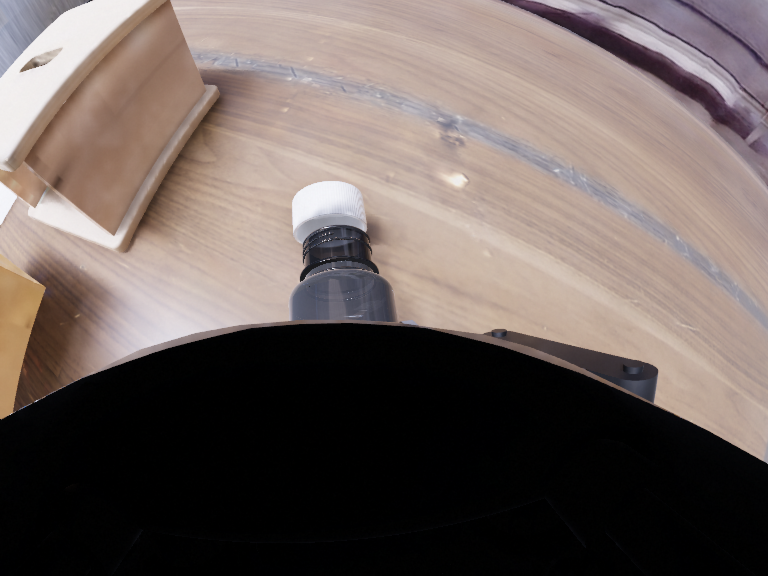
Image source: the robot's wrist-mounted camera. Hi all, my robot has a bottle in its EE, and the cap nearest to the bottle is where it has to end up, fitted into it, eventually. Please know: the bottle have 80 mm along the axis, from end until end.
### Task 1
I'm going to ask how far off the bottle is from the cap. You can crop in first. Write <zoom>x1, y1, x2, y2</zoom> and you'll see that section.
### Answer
<zoom>270, 190, 430, 350</zoom>
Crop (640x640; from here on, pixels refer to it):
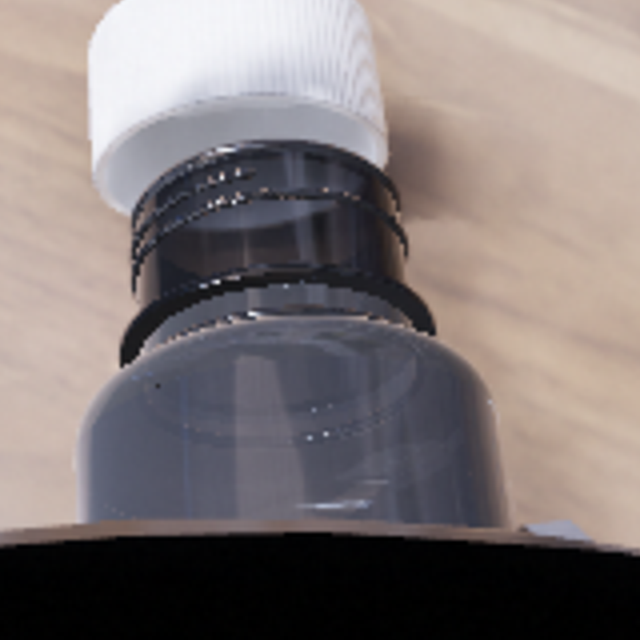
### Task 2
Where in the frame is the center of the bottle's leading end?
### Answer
(266, 216)
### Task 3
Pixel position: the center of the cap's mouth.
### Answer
(241, 169)
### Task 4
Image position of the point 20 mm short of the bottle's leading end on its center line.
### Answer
(279, 364)
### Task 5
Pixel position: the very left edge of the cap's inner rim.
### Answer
(104, 184)
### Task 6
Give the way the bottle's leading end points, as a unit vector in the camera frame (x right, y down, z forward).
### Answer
[-0.14, -0.89, 0.43]
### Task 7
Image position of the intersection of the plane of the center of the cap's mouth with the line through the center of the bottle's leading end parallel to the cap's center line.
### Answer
(260, 158)
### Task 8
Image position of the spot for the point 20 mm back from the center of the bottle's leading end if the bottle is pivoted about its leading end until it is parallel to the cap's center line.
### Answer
(282, 373)
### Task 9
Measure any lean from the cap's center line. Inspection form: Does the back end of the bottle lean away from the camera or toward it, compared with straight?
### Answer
The back end leans 8° toward the camera.
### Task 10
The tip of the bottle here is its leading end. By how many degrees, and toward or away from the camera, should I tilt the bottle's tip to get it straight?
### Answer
8 degrees, toward the camera.
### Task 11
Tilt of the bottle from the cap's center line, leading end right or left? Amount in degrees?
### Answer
1 deg right
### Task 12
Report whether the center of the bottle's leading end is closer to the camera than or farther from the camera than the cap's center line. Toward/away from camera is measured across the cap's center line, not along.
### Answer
Closer
